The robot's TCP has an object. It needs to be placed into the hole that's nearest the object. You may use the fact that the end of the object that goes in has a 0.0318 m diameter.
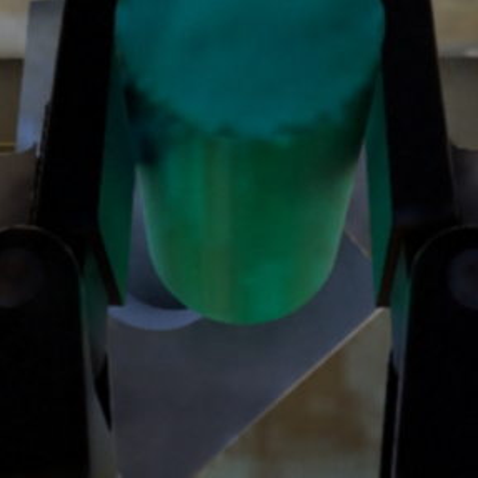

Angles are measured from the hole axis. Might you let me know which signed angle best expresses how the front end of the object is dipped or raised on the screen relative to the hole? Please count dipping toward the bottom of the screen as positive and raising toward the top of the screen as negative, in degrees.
+25°
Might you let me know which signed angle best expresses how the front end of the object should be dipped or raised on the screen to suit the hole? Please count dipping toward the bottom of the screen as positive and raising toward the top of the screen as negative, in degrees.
-25°
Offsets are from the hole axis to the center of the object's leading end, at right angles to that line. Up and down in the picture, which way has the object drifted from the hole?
Up
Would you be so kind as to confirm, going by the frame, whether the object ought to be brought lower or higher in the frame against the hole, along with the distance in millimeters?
Lower, 2.6 mm
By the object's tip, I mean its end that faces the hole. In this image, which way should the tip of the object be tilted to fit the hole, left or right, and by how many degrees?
Right, 2 degrees
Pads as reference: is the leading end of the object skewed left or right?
Left
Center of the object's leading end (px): x=242, y=230
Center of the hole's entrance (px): x=157, y=240
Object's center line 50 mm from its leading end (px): x=249, y=65
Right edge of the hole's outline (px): x=244, y=240
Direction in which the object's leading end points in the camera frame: [0.01, 0.53, 0.85]
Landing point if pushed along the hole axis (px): x=245, y=226
